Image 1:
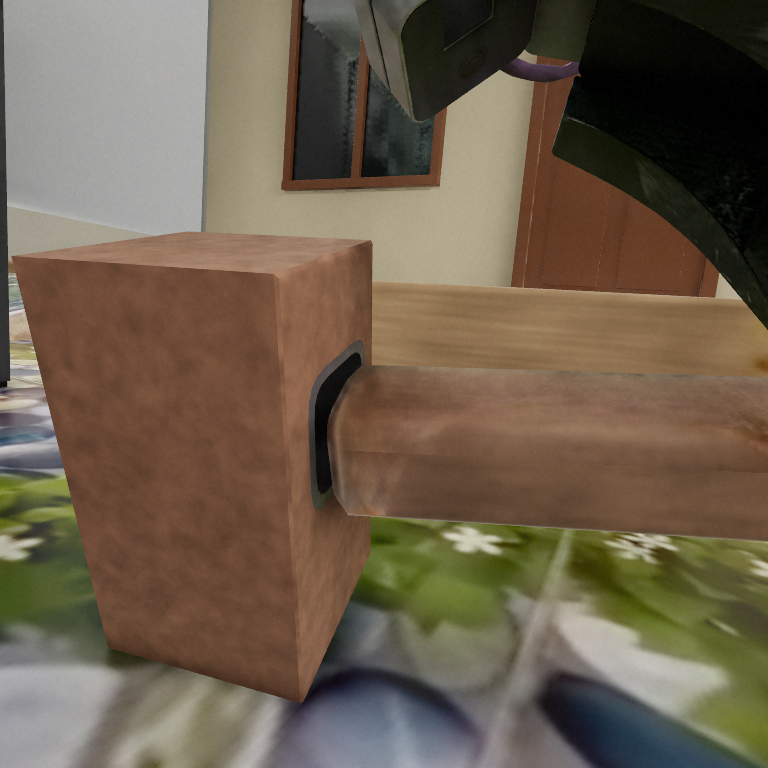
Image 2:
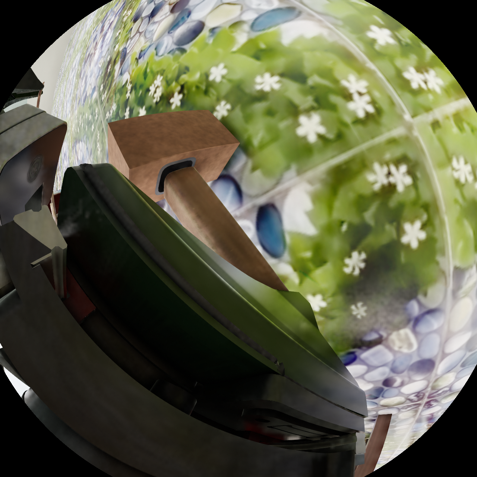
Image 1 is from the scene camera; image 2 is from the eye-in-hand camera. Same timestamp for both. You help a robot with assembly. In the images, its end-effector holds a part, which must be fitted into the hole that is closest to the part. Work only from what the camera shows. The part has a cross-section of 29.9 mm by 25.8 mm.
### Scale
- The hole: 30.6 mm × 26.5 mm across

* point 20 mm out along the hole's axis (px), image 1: (427, 431)
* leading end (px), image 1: (343, 435)
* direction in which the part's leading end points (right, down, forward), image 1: [-0.99, -0.02, 0.17]
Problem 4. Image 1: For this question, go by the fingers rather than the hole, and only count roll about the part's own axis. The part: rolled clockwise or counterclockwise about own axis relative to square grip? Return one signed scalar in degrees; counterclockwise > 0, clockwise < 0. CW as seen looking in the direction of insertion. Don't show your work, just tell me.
32
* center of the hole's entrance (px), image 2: (174, 176)
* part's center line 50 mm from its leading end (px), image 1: (578, 444)
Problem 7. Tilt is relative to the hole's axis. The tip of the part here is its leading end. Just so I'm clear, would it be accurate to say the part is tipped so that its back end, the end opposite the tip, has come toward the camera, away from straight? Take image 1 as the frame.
No
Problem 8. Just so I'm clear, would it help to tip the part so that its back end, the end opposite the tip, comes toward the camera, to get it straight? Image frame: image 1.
Yes
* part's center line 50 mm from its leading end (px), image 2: (212, 230)
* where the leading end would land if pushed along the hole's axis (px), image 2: (176, 179)
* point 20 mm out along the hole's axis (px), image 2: (188, 196)
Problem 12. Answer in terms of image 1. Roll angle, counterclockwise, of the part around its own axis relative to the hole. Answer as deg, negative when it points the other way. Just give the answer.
5
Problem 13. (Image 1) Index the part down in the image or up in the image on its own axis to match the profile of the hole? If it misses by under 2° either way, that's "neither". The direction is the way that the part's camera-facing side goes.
up
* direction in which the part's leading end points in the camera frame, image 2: [-0.59, -0.79, 0.17]
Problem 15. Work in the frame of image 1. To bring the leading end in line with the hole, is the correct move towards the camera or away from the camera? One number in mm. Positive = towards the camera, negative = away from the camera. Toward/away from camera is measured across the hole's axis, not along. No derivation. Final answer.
-2.3
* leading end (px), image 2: (177, 180)
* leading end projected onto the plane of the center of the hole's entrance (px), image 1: (336, 434)
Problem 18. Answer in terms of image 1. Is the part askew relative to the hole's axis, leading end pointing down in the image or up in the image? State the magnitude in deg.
down, 6°
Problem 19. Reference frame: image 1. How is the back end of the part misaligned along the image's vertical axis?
Tilted up
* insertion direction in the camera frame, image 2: [-0.59, -0.81, 0.05]
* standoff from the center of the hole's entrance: 1.8 mm
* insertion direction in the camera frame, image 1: [-0.96, -0.11, 0.24]
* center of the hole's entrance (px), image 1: (341, 419)
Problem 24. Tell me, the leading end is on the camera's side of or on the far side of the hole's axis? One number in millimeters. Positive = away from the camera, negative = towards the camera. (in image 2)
4.2
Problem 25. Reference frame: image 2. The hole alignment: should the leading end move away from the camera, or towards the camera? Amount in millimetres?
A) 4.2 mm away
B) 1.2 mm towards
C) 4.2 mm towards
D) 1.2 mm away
C
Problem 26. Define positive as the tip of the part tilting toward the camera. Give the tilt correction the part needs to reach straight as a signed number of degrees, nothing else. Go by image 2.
7
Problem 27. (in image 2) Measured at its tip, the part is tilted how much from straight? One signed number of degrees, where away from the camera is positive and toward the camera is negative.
+7°
